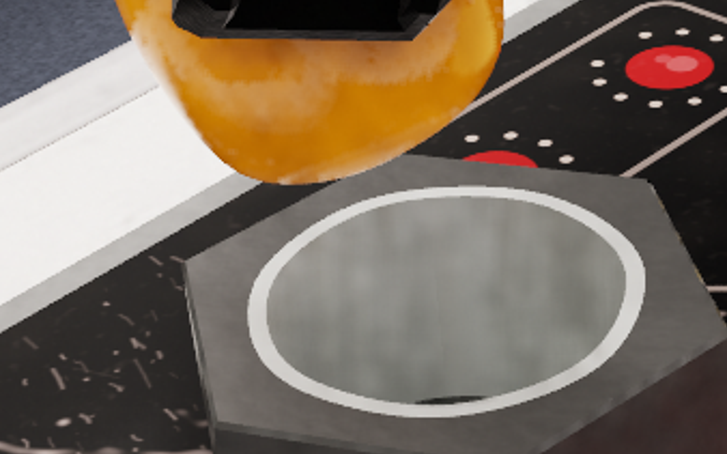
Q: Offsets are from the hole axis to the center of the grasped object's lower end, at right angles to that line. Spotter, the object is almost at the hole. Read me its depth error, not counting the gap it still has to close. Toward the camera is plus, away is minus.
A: -9.6 mm
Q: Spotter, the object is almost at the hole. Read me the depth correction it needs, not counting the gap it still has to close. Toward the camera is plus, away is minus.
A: +9.6 mm
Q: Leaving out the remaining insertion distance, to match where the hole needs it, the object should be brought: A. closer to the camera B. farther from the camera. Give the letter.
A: A
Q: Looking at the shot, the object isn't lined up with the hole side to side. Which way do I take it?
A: Right
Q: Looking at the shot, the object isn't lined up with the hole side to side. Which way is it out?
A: Left
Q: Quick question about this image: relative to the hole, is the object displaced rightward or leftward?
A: It's displaced leftward.
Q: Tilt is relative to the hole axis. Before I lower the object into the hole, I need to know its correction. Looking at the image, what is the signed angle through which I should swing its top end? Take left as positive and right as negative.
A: -16°
